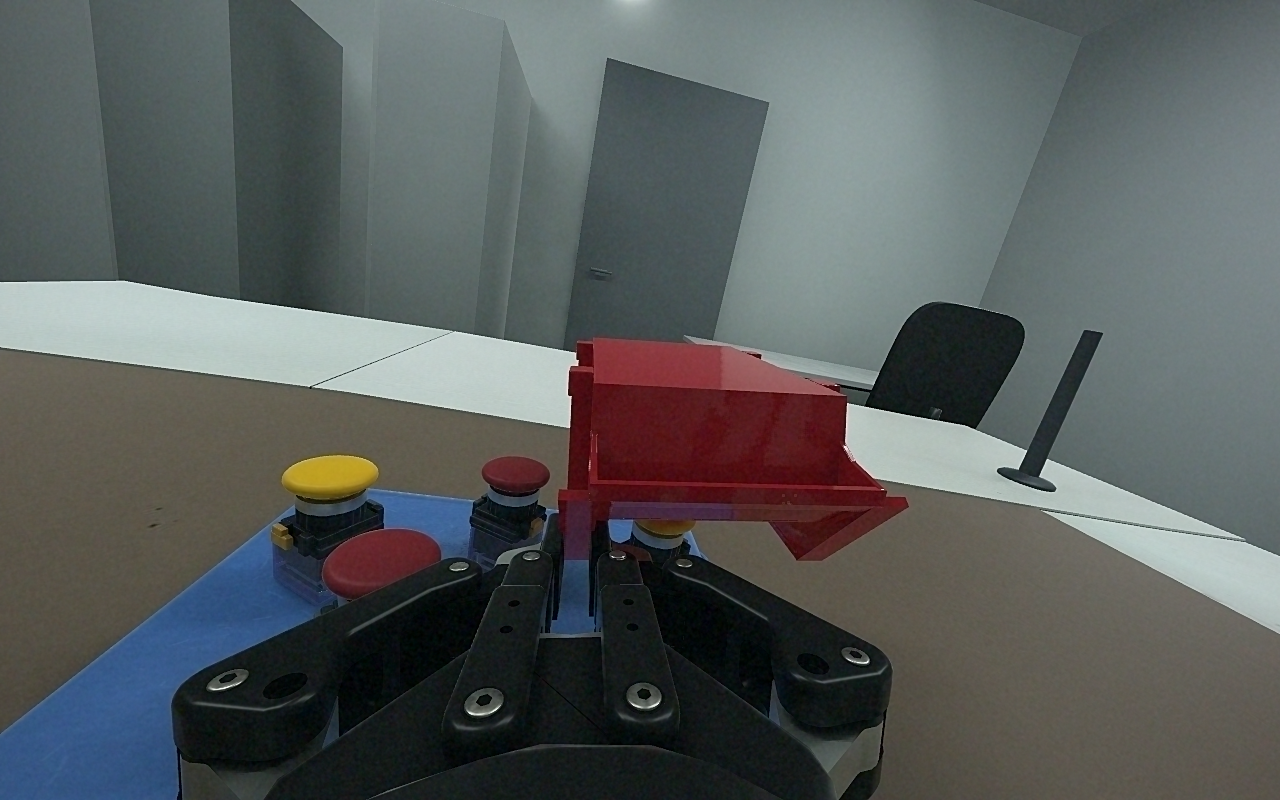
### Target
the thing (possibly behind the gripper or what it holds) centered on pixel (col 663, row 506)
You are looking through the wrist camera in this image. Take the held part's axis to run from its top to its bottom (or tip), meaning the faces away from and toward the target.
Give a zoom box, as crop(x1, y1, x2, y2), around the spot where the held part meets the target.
crop(450, 270, 850, 670)
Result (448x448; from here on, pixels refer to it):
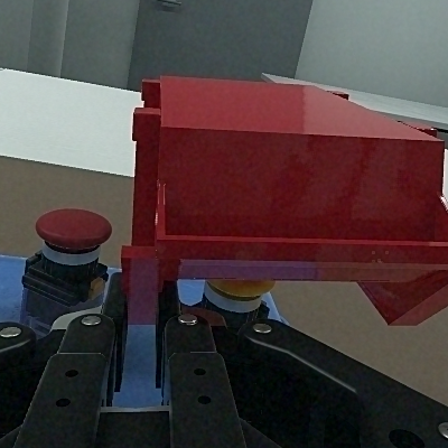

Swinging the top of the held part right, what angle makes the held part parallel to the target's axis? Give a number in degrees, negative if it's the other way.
6.8

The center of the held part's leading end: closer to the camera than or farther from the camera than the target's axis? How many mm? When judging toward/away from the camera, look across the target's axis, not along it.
2.2 mm farther

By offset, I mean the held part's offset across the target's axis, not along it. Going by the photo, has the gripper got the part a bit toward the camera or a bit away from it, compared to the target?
A bit away from the camera, 2.2 mm.

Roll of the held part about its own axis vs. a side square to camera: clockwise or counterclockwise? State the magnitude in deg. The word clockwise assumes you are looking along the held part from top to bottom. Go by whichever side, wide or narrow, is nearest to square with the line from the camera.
12.1 degrees counterclockwise
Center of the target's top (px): (239, 264)
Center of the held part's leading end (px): (244, 242)
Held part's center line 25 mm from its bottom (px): (249, 196)
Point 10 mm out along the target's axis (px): (243, 246)
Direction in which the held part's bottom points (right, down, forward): [-0.08, 0.97, 0.24]
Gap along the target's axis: 11.5 mm
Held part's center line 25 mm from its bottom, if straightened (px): (255, 197)
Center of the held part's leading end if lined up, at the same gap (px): (243, 244)
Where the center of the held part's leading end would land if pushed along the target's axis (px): (240, 262)
